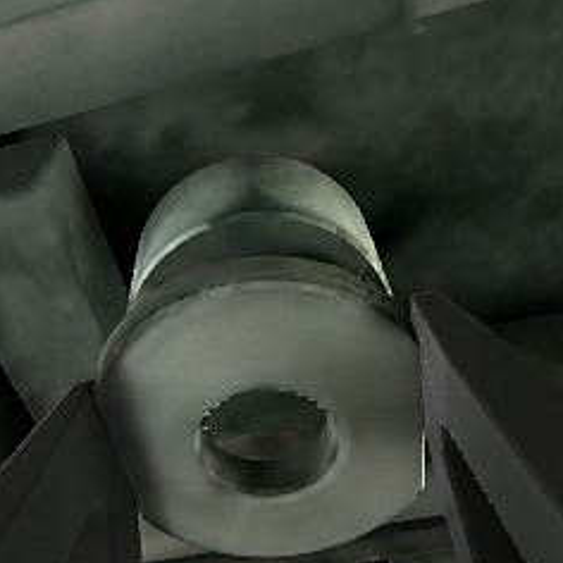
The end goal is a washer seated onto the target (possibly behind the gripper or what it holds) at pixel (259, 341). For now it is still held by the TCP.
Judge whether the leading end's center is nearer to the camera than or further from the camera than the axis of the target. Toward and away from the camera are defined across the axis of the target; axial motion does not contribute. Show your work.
Leading end at (264, 411), target at (259, 341)
Gap along the axis ≈ 13.5 mm
Pushed straight on, it lands at (259, 352)
Its miss has a component of 10.6 px further from the camera
Scale that way ≈ 5.38 px/mm
Offset = 10.6 / 5.38 = 2.0 mm
=> further
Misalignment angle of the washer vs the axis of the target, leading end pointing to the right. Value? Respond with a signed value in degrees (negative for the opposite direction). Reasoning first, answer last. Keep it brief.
Leading end at (264, 411)
10 mm back along its center line: (266, 462)
If it were straight, that would be at (268, 464)
The difference has a component of 2.0 px to the left
At about 8.04 px/mm, that's 2.0 / 8.04 = 0.2 mm
Its back end leans asin(0.2 / 10) = 1° that way, so its leading end points to the right
=> 1
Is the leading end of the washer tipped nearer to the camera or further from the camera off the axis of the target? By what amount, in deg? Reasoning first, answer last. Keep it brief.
If it were straight, the washer would be seen about 42° from end-on
It's seen about 39° from end-on
Its back end leans 42 - 39 = 3° nearer to the camera, so its leading end points further from the camera
=> further, 3 degrees
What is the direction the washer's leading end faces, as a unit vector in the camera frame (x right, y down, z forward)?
[0.02, -0.64, 0.77]
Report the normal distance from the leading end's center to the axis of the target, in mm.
2.0 mm
